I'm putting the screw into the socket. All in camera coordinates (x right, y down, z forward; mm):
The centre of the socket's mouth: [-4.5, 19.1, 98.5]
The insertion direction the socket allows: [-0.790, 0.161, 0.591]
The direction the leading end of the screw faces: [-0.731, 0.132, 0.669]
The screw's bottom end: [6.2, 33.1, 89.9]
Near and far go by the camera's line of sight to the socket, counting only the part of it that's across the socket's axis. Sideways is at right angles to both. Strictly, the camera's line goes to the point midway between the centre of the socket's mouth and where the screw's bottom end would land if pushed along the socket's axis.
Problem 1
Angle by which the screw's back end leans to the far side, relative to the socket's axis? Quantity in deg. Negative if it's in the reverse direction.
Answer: -5
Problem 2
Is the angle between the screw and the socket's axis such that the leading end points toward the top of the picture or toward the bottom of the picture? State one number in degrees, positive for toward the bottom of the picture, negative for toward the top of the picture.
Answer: -3
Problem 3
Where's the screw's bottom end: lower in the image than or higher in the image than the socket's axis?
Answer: lower
